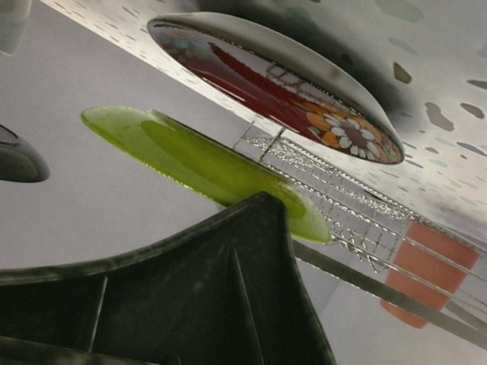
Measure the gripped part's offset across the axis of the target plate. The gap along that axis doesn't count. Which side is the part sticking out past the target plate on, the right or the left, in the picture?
left
